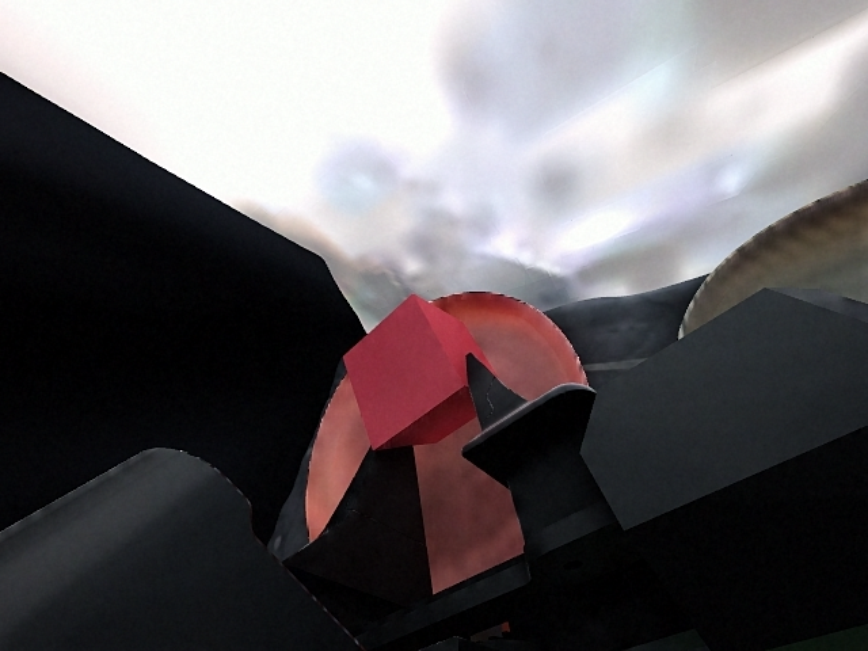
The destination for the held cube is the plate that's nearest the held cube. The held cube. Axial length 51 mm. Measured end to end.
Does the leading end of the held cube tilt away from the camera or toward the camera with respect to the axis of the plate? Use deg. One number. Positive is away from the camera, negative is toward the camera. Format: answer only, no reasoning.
+13.6

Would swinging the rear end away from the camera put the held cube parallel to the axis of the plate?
Yes

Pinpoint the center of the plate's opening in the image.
(417, 412)

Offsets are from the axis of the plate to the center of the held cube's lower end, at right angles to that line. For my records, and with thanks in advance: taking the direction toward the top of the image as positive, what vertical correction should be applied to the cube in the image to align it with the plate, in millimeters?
-26.9 mm

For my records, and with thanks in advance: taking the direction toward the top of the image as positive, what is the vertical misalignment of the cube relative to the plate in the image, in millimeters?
+26.9 mm

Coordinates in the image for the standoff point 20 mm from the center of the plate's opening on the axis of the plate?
(397, 400)

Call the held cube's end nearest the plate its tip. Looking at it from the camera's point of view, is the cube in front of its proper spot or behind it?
front

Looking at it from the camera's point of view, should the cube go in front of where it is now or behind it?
behind

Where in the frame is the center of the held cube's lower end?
(450, 380)

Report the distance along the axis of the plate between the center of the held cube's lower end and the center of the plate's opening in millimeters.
12.7 mm

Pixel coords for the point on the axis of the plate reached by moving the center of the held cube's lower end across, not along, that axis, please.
(405, 405)

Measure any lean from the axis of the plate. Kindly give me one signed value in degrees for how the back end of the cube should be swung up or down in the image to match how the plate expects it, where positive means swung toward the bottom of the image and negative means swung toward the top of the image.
-15.6°

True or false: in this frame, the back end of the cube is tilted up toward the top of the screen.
False

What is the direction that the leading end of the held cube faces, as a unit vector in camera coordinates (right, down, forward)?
[0.53, 0.25, 0.81]

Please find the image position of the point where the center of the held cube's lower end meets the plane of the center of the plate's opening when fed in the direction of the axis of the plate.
(461, 390)
